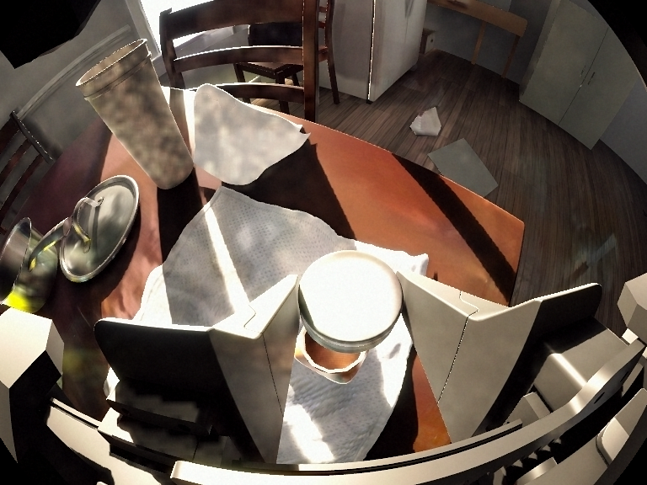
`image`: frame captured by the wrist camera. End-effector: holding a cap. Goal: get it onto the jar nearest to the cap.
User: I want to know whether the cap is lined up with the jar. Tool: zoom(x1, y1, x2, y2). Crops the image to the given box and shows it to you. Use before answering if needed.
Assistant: zoom(260, 220, 430, 390)
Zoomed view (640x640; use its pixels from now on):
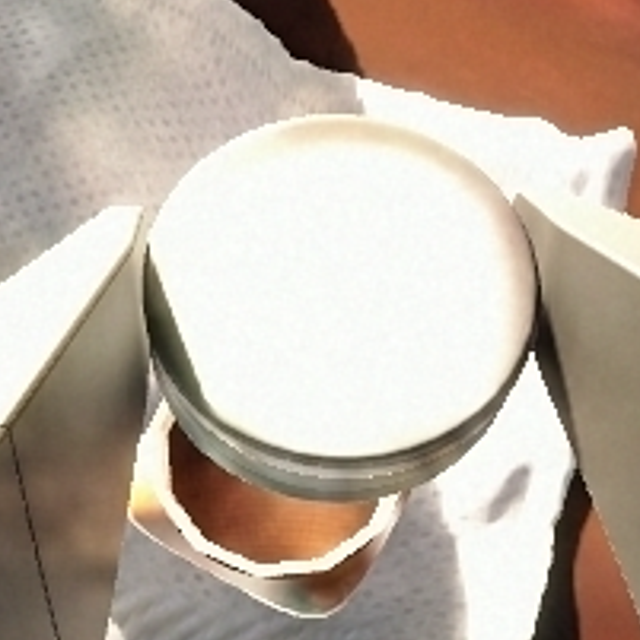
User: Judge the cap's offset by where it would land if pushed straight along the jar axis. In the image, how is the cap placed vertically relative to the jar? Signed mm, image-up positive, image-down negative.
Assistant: +11 mm
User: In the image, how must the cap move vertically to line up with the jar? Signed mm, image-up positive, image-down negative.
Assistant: -11 mm
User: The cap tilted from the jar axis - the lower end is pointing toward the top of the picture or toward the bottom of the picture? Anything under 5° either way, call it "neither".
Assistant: down
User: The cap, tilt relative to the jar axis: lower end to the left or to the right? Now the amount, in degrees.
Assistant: 2° left
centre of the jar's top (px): (280,447)
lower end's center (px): (335,325)
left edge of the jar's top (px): (148,447)
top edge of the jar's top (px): (278,322)
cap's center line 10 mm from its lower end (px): (342,284)
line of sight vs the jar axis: 6°
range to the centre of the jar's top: 13.7 cm
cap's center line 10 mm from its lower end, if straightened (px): (340,302)
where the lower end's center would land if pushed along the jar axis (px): (325,369)
